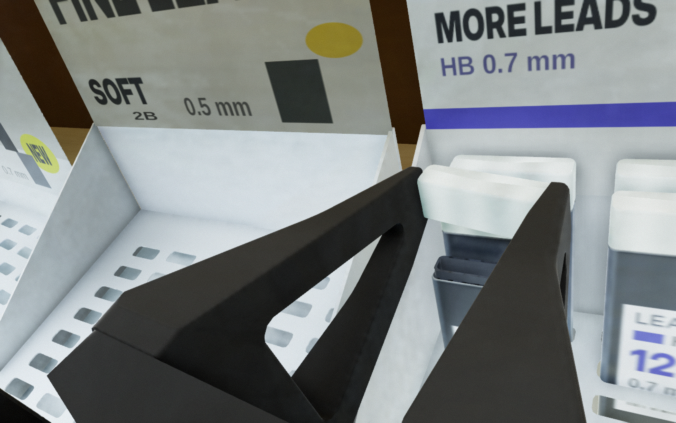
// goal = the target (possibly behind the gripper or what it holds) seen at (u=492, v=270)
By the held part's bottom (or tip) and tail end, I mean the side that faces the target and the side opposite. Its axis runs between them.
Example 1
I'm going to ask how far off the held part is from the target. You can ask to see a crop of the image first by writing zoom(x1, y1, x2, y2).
zoom(420, 160, 640, 380)
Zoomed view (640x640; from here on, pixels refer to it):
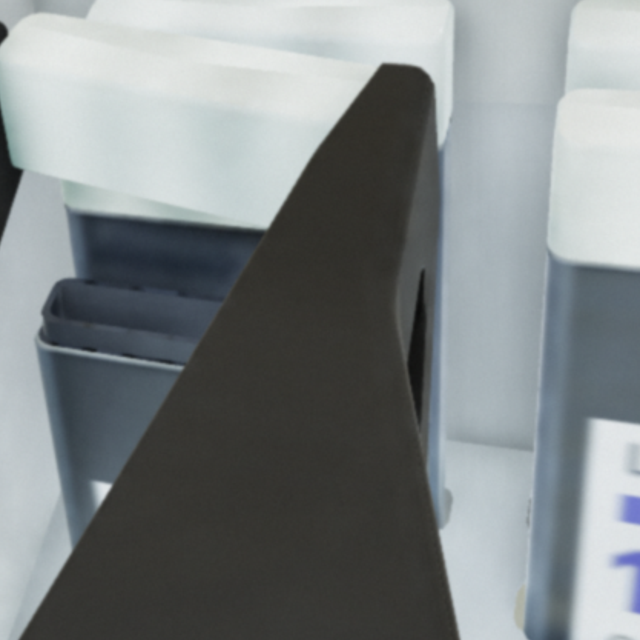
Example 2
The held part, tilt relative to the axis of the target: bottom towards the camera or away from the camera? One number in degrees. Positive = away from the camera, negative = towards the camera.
1
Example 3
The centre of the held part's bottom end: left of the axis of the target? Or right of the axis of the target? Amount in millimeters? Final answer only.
Left, 1 mm
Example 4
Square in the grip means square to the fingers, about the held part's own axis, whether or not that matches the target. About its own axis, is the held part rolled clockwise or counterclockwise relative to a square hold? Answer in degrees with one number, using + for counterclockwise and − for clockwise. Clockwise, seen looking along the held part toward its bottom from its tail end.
-6
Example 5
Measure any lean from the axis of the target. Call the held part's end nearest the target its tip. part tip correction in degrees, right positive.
-2
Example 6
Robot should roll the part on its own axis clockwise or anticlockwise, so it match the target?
anticlockwise
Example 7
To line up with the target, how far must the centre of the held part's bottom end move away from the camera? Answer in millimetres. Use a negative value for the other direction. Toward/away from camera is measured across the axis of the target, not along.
0
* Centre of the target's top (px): (209, 320)
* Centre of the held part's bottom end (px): (190, 177)
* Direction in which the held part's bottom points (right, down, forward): [0.25, 0.79, 0.55]
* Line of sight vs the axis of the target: 48°
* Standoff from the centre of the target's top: 16 mm
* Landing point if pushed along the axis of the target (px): (203, 319)
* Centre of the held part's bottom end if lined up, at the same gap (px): (197, 178)
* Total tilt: 2°
